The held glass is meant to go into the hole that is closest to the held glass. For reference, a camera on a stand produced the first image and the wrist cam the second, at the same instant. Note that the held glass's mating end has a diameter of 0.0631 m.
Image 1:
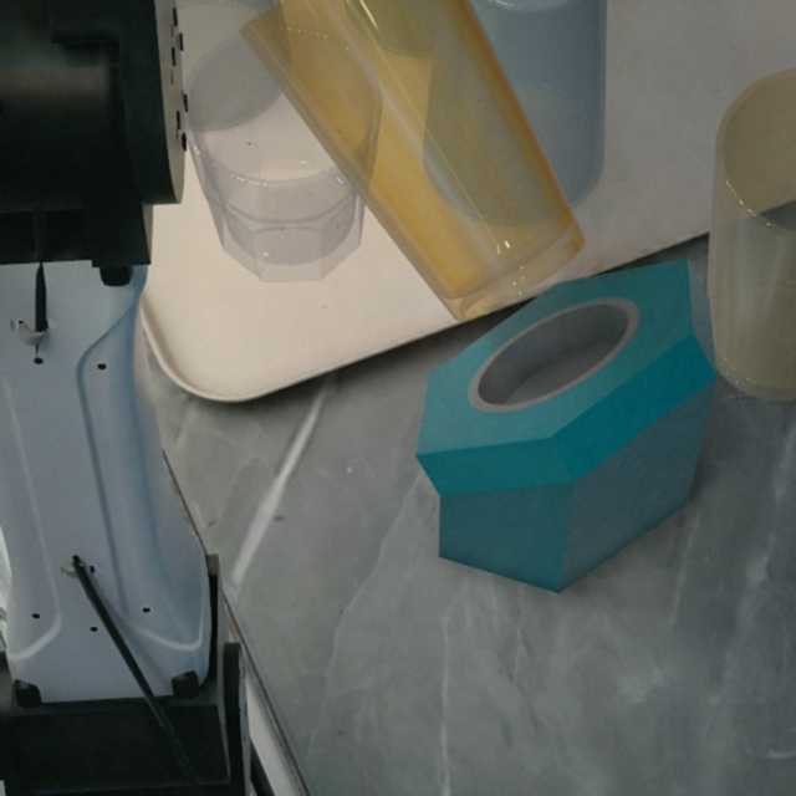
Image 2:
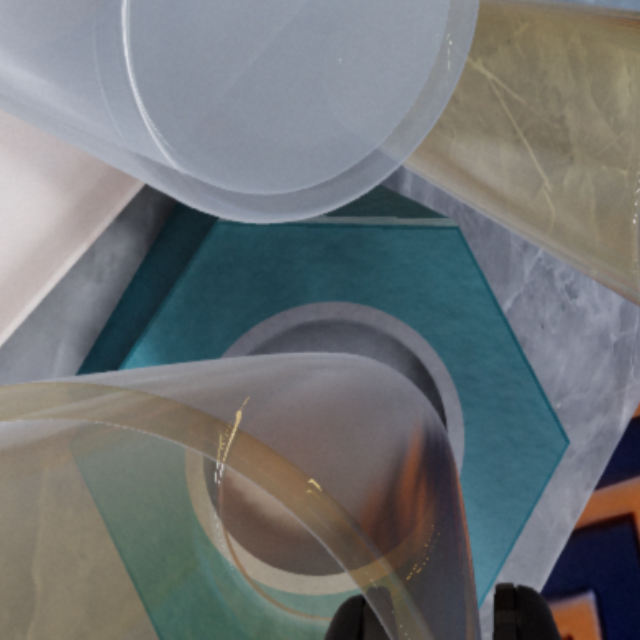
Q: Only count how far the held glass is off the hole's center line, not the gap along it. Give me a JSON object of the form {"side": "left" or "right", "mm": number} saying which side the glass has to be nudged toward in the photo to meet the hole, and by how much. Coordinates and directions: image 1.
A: {"side": "left", "mm": 3.3}
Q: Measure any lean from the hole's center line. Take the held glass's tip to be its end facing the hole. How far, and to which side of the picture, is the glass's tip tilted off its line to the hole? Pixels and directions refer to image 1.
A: 2° to the right
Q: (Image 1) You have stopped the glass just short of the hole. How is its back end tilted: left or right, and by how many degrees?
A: Left, 2°
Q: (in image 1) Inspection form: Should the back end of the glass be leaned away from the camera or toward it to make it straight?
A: The back end should be leaned 13° toward the camera.
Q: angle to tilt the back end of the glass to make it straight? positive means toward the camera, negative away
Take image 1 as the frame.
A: +13°
